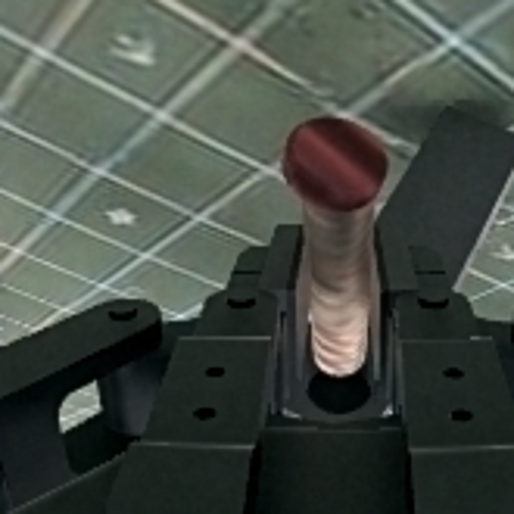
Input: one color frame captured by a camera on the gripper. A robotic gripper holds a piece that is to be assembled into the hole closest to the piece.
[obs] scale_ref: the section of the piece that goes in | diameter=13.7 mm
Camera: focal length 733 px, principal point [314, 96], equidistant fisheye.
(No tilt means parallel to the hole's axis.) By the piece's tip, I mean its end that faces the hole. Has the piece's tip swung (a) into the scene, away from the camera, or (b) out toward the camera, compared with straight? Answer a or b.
b

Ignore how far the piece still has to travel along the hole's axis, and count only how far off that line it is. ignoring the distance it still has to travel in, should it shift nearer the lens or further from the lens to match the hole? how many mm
nearer the lens, 5.4 mm
